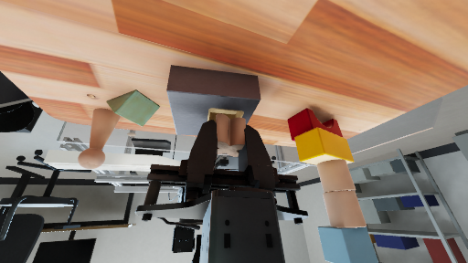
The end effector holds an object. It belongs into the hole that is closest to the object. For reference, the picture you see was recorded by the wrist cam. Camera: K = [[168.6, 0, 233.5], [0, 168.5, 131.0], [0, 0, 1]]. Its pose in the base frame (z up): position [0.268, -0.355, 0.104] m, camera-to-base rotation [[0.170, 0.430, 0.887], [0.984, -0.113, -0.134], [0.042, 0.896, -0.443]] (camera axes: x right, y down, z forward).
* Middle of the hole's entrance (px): (224, 118)
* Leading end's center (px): (228, 123)
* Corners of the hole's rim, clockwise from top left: (210, 108), (243, 111), (236, 127), (208, 125)
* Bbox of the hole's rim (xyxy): [208, 108, 243, 127]
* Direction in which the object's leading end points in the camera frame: [0.00, -0.86, 0.51]
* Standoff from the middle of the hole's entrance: 8.2 mm
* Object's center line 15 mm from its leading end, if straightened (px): (228, 139)
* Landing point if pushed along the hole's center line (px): (228, 115)
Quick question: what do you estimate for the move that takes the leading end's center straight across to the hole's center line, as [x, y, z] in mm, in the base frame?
[4.5, -3.9, 0.0]
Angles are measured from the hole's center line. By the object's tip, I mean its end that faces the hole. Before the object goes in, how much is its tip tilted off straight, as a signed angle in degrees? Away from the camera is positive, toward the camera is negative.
+4°
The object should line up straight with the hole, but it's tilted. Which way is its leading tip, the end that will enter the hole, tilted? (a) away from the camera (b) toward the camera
a
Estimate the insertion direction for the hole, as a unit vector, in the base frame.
[0.00, 0.00, -1.00]
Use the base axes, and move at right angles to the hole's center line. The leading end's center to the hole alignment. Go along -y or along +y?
-y
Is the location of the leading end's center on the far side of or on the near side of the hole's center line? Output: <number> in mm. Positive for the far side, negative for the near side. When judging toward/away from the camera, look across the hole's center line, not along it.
-5.2
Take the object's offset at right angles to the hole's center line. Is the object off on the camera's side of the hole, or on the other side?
the camera's side
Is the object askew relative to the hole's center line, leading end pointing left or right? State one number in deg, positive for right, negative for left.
2
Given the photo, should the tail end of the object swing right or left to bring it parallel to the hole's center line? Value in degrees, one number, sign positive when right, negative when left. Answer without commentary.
2
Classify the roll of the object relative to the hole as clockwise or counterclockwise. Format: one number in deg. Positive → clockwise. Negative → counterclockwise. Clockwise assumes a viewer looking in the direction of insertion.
5
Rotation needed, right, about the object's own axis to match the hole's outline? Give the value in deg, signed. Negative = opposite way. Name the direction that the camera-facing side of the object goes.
-5
